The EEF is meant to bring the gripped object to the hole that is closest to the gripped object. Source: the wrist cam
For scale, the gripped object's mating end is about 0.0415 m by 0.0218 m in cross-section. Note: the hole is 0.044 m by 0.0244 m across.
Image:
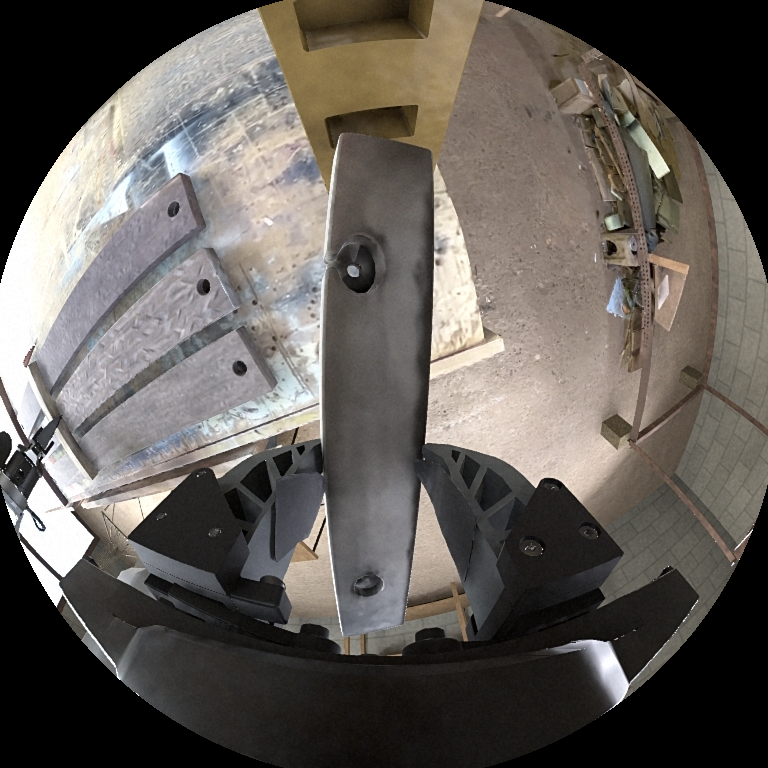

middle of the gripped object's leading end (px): x=380, y=150
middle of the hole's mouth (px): x=372, y=125
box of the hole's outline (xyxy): [322, 104, 418, 149]
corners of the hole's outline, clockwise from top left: x=322, y=118, x=418, y=104, x=414, y=136, x=331, y=149
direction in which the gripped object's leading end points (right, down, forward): [0.02, -0.98, -0.18]
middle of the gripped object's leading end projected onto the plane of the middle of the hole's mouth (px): x=372, y=125
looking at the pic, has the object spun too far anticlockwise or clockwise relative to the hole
clockwise
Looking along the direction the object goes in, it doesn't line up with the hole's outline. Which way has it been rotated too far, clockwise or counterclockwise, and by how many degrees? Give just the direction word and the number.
clockwise 15.6
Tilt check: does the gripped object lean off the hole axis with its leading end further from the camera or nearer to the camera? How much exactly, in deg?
nearer, 1.5 deg
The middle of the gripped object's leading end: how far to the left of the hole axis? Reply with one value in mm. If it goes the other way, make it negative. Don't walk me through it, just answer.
-0.2
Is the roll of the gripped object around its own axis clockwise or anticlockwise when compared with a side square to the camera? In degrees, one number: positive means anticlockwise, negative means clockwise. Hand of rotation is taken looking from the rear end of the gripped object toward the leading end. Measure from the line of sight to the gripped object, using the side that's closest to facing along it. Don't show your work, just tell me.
-14.1
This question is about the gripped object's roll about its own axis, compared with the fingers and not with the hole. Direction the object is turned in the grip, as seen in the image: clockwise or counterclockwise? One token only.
clockwise
